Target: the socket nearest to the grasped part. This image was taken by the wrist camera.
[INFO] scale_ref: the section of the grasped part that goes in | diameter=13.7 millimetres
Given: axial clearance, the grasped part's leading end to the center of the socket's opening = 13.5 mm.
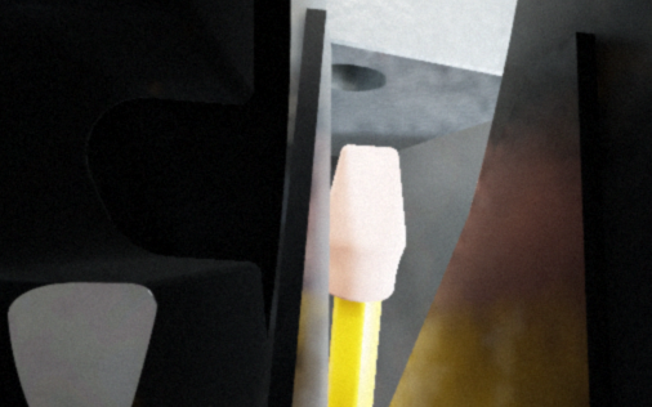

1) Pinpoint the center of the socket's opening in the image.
[347, 78]
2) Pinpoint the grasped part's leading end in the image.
[370, 146]
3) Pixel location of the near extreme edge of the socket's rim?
[346, 64]
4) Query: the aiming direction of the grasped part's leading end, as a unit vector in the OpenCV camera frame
[0.08, -0.99, -0.08]
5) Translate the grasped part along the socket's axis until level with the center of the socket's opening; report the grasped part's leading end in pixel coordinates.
[375, 64]
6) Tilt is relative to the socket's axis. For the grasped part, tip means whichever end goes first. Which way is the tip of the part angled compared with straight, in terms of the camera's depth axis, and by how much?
Toward the camera, 12°
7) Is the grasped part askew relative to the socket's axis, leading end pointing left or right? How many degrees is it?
1° right
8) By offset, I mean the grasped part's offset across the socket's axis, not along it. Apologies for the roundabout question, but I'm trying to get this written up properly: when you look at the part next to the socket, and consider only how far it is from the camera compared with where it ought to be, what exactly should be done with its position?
Move it farther from the camera
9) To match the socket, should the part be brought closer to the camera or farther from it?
Farther
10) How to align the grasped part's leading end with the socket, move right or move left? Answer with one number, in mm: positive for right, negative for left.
-5
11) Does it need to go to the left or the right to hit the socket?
left
